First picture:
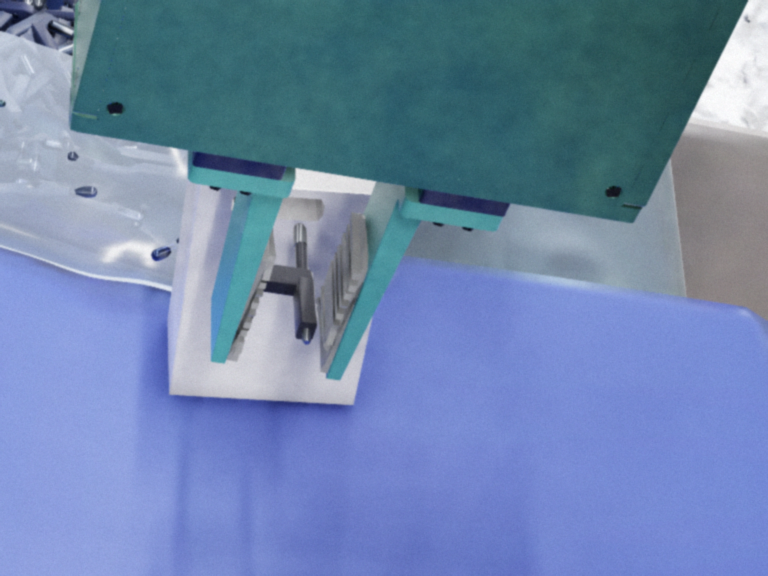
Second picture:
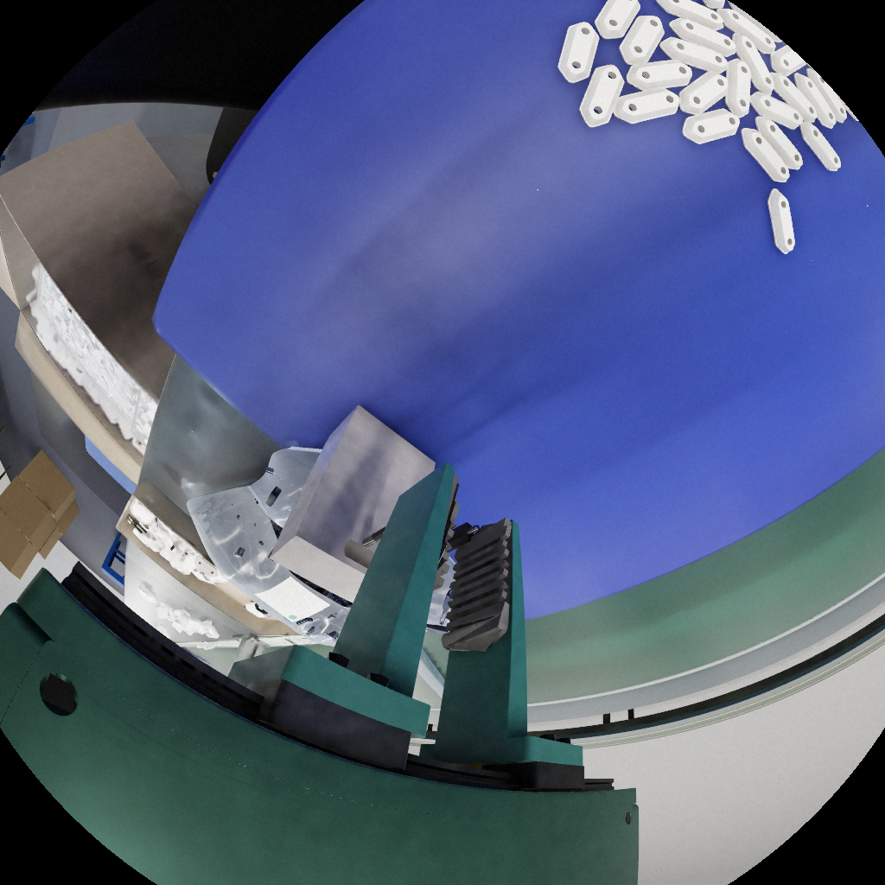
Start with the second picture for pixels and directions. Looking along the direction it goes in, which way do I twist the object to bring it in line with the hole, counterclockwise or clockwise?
Twist it 6° counterclockwise.

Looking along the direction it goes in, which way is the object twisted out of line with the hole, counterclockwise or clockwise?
It's twisted 6° clockwise out of line.

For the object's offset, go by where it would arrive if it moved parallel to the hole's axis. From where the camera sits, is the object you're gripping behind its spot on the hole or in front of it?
Behind

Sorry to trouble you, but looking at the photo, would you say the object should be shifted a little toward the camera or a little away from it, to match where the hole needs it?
toward
